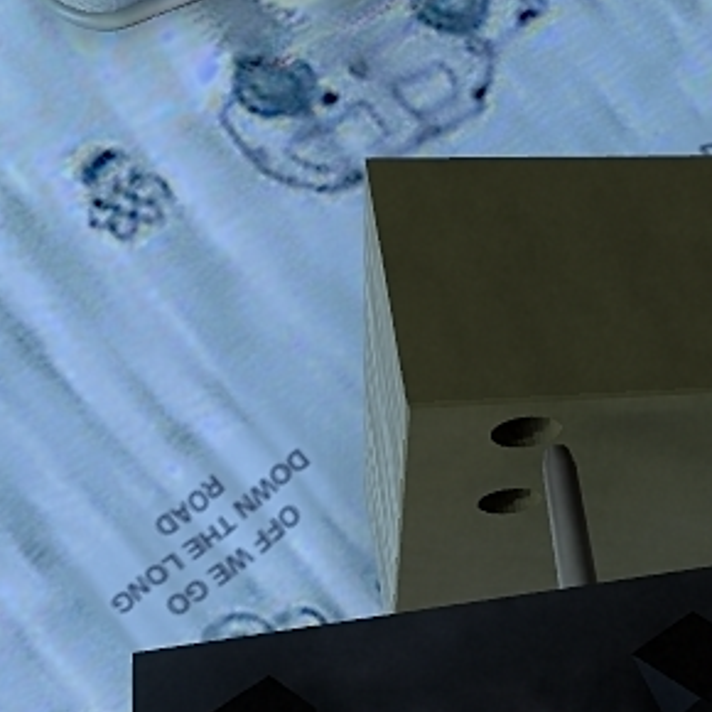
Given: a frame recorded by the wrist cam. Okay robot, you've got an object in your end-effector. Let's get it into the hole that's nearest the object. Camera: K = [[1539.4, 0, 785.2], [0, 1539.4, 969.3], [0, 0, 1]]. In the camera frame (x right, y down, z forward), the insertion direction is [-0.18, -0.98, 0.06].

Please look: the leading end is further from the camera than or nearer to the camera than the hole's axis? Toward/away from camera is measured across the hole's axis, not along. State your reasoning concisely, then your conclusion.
Leading end at [556, 451], hole at [525, 432]
Gap along the axis ≈ 3.3 mm
Pushed straight in, it lands at [551, 422]
Its miss has a component of 6.7 px nearer to the camera
Scale that way ≈ 3.98 px/mm
Offset = 6.7 / 3.98 = 1.7 mm
=> nearer
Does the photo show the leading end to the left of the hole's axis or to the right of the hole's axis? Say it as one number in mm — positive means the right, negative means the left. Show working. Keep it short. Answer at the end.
Leading end at [556, 451], hole at [525, 432]
Gap along the axis ≈ 3.3 mm
Pushed straight in, it lands at [551, 422]
Its miss has a component of 27.2 px to the right
Scale that way ≈ 9.32 px/mm
Offset = 27.2 / 9.32 = 2.9 mm
=> 2.9
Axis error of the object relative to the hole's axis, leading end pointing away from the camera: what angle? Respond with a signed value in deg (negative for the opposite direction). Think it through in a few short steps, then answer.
If it were straight, the object would be seen about 67° from end-on
It's seen about 60° from end-on
Its rear end leans 67 - 60 = 7° nearer to the camera, so its leading end points further from the camera
=> 7
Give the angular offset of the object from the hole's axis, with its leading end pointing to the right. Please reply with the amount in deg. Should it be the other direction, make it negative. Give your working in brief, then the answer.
Leading end at [556, 451]
10 mm back along its center line: [570, 536]
If it were straight, that would be at [572, 541]
The difference has a component of 1.2 px to the left
At about 9.43 px/mm, that's 1.2 / 9.43 = 0.1 mm
Its rear end leans asin(0.1 / 10) = 1° that way, so its leading end points to the right
=> 1
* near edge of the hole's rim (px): [522, 417]
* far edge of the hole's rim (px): [528, 446]
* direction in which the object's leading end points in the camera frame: [-0.17, -0.97, 0.18]
